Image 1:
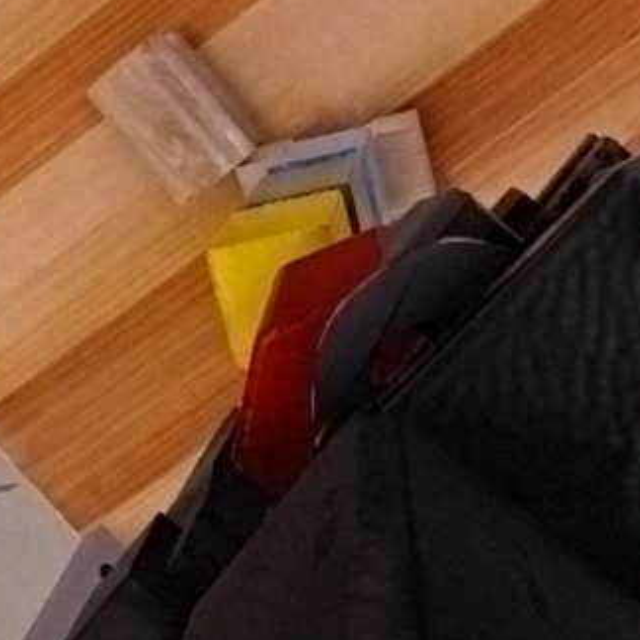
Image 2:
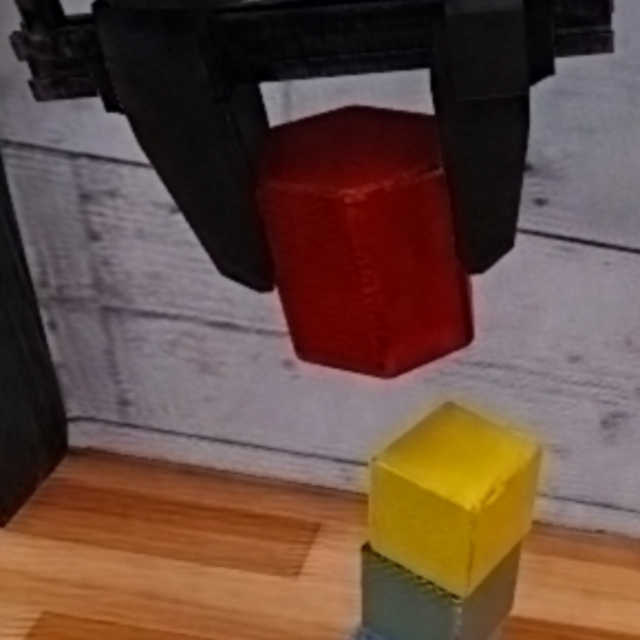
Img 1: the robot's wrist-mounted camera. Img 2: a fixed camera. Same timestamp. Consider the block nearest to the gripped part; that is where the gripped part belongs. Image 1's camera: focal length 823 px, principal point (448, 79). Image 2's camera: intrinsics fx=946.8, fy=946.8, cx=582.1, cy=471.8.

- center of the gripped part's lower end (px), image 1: (366, 332)
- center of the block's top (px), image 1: (280, 300)
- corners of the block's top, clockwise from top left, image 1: (202, 252), (326, 225), (356, 347), (236, 373)
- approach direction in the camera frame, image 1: [-0.02, -0.16, 0.99]
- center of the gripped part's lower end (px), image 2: (387, 324)
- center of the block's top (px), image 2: (459, 449)
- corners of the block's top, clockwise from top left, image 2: (369, 456), (446, 396), (544, 442), (474, 510)
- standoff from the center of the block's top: 23.8 mm
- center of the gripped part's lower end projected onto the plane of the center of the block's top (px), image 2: (385, 411)
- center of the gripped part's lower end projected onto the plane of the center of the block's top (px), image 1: (374, 283)
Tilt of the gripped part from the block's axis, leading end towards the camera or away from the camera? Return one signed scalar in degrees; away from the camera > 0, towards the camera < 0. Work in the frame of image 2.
1
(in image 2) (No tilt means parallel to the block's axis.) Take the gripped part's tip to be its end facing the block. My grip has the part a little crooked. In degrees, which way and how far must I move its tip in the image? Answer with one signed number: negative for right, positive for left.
10°
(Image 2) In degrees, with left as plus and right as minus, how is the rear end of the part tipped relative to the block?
+10°
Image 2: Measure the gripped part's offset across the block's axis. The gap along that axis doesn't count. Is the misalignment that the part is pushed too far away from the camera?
Yes
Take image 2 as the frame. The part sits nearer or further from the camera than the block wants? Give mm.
Further, 12.7 mm.
